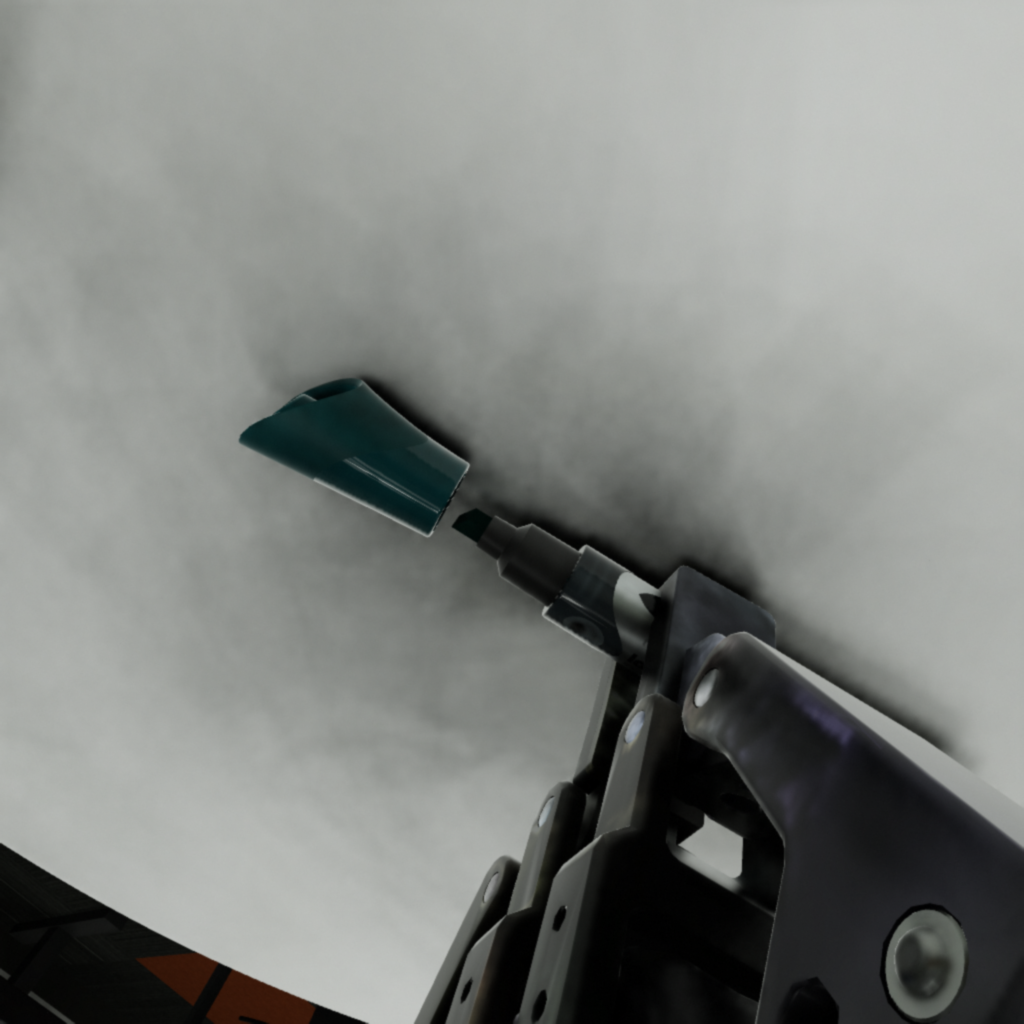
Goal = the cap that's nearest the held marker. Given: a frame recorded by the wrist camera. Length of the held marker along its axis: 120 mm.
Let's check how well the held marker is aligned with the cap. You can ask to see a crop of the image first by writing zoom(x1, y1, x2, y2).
zoom(400, 390, 600, 590)
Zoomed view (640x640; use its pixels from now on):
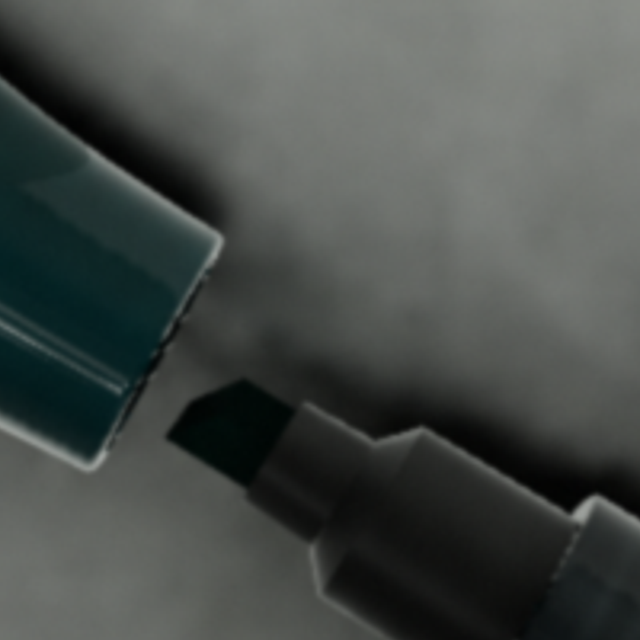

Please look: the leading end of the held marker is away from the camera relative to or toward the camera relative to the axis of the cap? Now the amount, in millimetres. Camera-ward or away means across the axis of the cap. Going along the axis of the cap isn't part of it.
Can't tell exactly from this view: probably between 6.0 mm toward and 18.0 mm away. I'd look again from closer, or from another side.

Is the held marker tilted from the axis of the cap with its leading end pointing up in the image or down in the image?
up

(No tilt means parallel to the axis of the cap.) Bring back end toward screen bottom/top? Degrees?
Toward screen top, 3°

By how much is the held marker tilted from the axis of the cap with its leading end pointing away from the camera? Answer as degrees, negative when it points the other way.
3
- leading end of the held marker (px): [184, 405]
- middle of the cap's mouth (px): [159, 355]
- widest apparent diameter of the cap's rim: 224 px
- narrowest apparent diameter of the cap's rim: 9 px
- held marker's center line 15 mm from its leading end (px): [391, 534]
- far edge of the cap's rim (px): [161, 357]
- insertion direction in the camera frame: [-0.87, -0.49, -0.05]
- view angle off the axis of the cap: 88°
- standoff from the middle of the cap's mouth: 2.8 mm
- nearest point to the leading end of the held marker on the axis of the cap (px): [199, 377]
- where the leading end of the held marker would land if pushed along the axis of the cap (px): [144, 383]
